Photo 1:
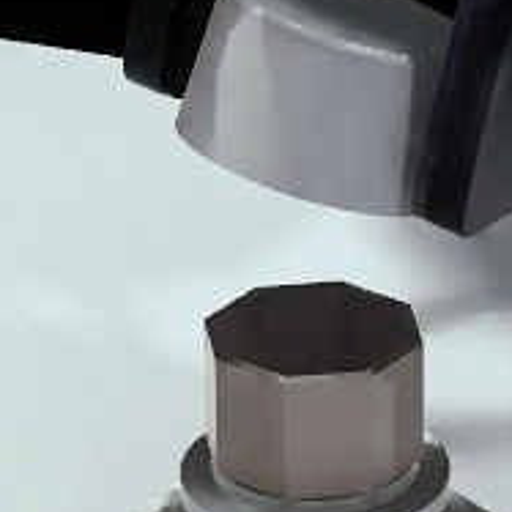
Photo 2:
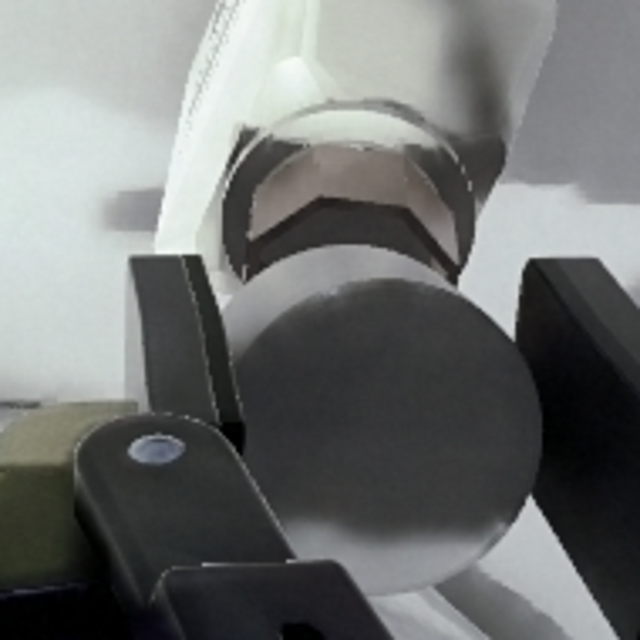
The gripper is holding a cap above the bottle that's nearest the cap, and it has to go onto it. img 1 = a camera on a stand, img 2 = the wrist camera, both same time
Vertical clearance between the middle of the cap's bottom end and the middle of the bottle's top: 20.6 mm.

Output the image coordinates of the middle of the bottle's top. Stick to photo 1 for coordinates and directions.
(312, 330)
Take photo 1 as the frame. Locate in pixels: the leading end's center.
(307, 162)
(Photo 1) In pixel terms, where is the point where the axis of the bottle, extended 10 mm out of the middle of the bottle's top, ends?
(310, 250)
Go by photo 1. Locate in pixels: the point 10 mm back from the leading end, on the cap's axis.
(334, 78)
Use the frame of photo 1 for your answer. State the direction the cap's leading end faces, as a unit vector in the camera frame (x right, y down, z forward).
[-0.27, 0.92, 0.27]
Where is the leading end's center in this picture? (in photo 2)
(345, 393)
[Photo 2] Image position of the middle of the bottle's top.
(348, 295)
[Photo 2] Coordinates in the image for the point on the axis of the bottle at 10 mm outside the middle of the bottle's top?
(348, 341)
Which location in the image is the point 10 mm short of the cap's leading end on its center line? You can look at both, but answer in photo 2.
(365, 418)
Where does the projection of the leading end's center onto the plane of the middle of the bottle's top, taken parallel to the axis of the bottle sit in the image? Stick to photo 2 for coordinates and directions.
(344, 293)
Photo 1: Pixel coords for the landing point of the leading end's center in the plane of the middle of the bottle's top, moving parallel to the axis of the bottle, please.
(310, 328)
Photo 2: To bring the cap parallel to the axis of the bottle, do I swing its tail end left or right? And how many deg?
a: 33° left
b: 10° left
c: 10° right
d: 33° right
b
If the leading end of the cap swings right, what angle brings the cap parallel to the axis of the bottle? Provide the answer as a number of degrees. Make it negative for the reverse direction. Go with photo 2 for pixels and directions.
10
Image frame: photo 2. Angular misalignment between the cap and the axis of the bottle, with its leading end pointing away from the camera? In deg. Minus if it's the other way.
18
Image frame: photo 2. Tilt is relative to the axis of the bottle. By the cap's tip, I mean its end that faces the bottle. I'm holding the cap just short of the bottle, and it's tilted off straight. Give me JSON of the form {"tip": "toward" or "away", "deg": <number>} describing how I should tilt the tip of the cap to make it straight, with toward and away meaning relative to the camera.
{"tip": "toward", "deg": 18}
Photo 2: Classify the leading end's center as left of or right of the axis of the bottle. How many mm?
0.4 mm left
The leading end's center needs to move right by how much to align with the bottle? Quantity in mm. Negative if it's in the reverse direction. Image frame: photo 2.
0.4
